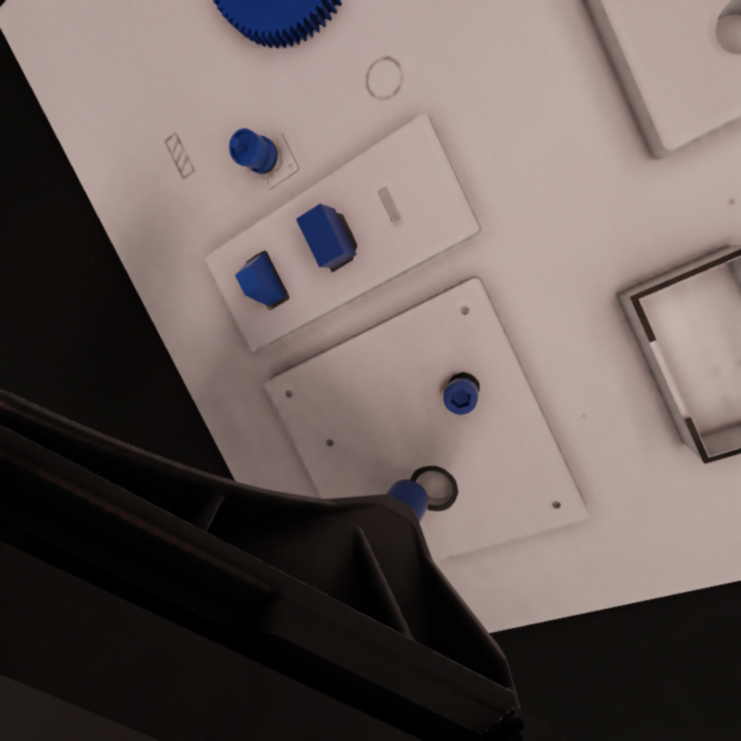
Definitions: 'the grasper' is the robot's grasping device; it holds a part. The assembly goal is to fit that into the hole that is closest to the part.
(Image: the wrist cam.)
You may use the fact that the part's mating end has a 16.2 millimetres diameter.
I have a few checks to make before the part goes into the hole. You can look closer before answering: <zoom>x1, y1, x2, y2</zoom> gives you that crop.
<zoom>340, 400, 500, 560</zoom>
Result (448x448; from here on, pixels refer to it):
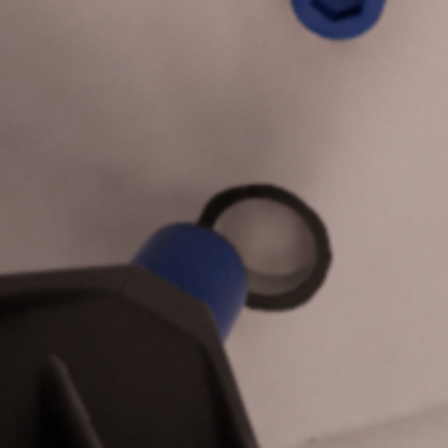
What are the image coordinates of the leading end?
(192, 277)
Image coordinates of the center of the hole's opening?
(263, 248)
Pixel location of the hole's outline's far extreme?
(245, 293)
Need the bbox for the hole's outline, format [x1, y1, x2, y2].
[210, 198, 316, 298]
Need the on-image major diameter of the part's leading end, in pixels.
119 px
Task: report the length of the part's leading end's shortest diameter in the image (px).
104 px
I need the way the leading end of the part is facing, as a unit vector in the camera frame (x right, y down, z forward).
[0.33, -0.12, 0.94]
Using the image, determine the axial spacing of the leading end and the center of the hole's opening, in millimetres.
27.6 mm
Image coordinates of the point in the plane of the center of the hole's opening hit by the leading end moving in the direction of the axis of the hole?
(226, 196)
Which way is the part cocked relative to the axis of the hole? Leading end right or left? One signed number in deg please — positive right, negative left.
4
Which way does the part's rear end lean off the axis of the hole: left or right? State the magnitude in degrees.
Left, 4°
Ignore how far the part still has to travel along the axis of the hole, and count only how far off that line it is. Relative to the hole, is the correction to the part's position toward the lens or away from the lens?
Away from the lens
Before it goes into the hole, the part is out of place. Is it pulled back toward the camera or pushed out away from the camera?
Pulled back
